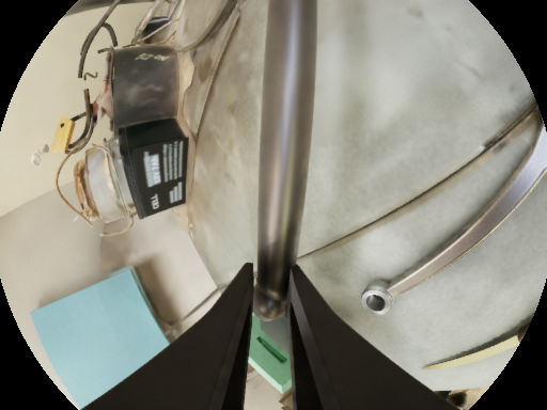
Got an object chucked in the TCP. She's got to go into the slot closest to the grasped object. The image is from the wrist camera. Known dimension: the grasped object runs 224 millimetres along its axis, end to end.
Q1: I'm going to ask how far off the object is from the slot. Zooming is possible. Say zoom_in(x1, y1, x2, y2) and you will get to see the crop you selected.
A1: zoom_in(190, 170, 430, 410)
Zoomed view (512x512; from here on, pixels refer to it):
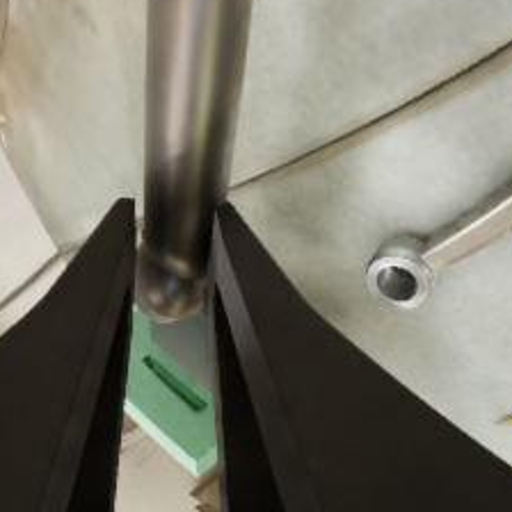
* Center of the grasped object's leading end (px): x=183, y=366
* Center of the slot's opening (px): x=172, y=383
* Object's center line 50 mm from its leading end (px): x=190, y=277
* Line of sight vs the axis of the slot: 25°
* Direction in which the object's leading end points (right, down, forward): [-0.03, 0.91, 0.41]
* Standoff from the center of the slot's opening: 2.73 cm
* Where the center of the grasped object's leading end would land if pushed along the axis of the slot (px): x=187, y=396
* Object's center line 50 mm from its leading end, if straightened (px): x=170, y=275

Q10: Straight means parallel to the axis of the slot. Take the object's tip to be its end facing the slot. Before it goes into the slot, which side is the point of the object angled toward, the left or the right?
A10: It's angled toward the left.

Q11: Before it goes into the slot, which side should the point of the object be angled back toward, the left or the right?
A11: It should be angled back toward the right.

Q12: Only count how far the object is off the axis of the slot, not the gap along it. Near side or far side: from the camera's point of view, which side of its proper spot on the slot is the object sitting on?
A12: Near side

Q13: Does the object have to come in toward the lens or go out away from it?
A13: out

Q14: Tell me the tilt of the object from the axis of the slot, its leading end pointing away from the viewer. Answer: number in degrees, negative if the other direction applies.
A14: 1

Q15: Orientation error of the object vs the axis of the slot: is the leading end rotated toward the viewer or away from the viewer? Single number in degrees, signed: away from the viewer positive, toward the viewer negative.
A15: 1
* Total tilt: 5°
